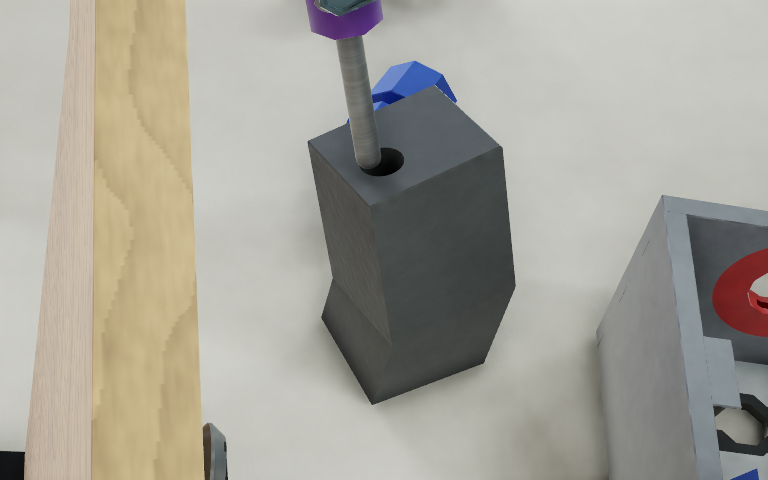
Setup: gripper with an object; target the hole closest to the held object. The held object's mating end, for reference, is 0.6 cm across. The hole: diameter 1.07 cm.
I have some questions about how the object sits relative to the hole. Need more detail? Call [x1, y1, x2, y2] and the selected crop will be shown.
[300, 50, 460, 210]
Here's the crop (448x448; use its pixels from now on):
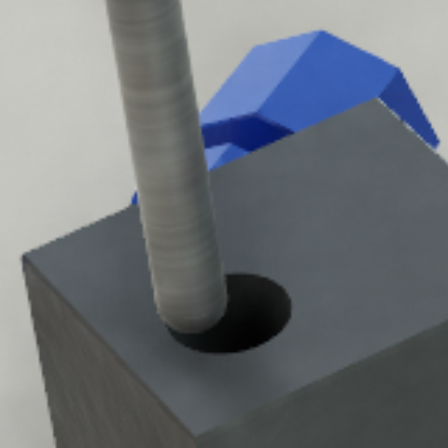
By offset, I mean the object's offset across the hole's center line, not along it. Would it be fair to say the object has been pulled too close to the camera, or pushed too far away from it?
pulled
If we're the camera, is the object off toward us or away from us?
toward us
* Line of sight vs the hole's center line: 51°
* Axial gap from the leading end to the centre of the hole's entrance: 1.0 mm
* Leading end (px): (196, 325)
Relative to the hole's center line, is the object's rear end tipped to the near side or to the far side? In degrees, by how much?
0°
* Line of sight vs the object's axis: 52°
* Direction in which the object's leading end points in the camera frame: [0.12, 0.75, 0.65]
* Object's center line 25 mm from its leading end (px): (156, 85)
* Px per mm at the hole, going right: 11.9
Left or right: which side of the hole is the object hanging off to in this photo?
left
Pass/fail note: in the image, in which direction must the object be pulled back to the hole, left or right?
Right
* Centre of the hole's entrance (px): (228, 313)
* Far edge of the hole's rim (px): (222, 274)
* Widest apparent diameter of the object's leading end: 61 px
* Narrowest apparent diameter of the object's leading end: 38 px
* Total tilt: 0°
